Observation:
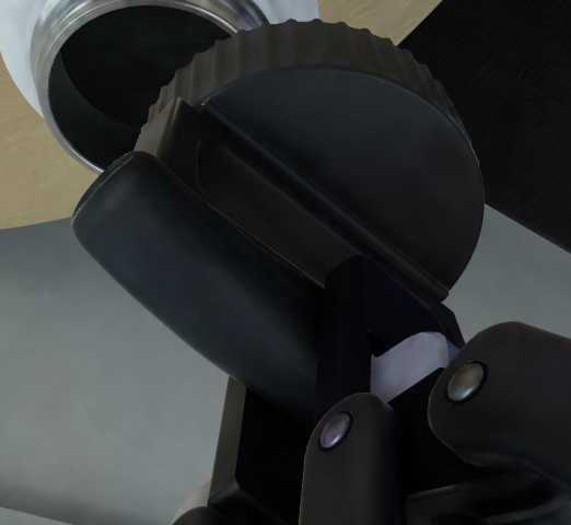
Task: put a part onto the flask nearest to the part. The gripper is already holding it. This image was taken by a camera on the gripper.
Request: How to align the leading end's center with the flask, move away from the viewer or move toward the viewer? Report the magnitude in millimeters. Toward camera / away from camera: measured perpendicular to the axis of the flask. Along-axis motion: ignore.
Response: 11.8 mm away

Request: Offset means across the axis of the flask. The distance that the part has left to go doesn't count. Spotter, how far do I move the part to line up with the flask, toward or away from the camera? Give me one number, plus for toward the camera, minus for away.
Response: -11.8 mm

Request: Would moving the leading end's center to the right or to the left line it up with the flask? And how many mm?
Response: 32.3 mm left

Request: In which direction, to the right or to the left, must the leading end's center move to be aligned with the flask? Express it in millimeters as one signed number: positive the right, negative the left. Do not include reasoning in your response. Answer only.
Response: -32.3

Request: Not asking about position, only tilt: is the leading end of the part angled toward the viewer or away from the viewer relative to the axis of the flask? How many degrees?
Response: 5° away

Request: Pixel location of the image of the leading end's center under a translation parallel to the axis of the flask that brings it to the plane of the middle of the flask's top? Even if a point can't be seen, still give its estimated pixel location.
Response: x=285, y=60

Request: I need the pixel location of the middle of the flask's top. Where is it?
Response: x=157, y=103

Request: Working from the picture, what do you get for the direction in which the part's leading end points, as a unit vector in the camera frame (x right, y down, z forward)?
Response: [-0.10, -0.61, 0.78]

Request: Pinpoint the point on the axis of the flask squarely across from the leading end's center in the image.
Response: x=151, y=221

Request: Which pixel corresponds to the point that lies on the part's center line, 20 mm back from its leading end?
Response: x=310, y=228

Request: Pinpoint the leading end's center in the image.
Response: x=302, y=173

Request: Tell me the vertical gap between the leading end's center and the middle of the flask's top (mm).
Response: 46.0

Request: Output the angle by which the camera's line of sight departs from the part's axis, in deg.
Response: 32

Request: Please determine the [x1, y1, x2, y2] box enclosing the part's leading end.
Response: [137, 17, 461, 297]

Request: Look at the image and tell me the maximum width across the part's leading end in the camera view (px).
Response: 326

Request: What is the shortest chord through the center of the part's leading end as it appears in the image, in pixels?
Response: 277
